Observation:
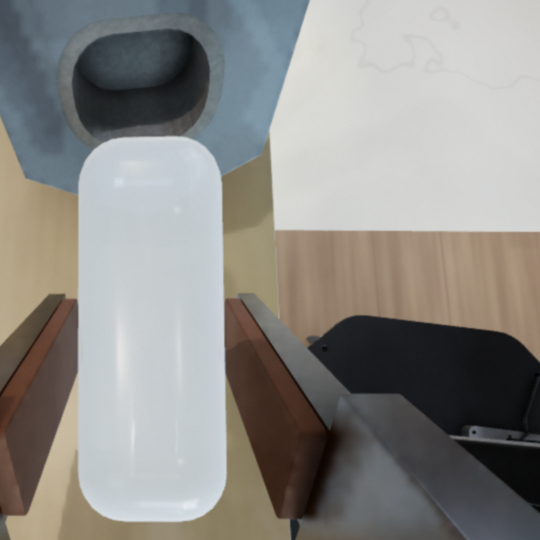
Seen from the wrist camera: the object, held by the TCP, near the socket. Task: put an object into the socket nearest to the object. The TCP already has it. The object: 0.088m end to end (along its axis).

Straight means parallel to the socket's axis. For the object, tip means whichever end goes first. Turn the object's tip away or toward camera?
away
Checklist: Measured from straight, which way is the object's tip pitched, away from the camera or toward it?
The tip is pitched 18° toward the camera.
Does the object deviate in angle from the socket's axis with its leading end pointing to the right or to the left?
right
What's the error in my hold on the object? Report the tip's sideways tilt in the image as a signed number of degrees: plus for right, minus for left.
8°
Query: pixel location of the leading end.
(149, 150)
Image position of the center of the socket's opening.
(141, 94)
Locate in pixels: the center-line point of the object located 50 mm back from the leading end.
(151, 353)
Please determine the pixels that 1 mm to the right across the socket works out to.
3.8
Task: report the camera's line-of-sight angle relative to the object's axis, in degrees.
57°
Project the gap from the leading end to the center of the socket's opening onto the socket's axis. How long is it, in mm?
20.8 mm
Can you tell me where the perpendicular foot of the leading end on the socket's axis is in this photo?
(150, 150)
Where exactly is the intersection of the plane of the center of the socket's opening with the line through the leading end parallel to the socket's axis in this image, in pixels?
(141, 95)
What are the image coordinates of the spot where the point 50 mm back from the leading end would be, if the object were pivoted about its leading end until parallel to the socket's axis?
(176, 333)
